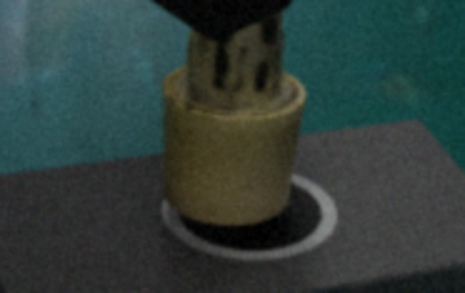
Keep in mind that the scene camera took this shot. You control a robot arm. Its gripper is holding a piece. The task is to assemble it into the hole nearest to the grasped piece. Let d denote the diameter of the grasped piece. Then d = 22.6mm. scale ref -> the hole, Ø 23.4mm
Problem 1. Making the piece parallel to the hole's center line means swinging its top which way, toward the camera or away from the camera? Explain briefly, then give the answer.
If it were straight, the piece would be seen about 57° from end-on
It's seen about 62° from end-on
Its top leans 62 - 57 = 5° away from the camera, so its bottom points toward the camera
Answer: Toward
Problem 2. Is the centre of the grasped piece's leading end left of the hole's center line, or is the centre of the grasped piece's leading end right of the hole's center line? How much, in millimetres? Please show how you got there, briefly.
Bottom at (226, 197), hole at (250, 210)
Gap along the axis ≈ 2.2 mm
Pushed straight in, it lands at (225, 209)
Its miss has a component of 24.7 px left
Scale that way ≈ 6.2 px/mm
Offset = 24.7 / 6.2 = 4.0 mm
Answer: Left, 4.0 mm
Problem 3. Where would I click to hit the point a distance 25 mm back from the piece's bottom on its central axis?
(236, 55)
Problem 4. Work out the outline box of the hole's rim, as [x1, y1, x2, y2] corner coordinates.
[177, 173, 321, 250]
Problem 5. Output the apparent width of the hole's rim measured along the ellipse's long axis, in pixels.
144 px
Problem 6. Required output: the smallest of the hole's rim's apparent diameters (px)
77 px
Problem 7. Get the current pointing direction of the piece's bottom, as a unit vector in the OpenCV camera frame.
[-0.12, 0.91, 0.40]
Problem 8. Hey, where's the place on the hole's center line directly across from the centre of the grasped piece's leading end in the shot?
(251, 199)
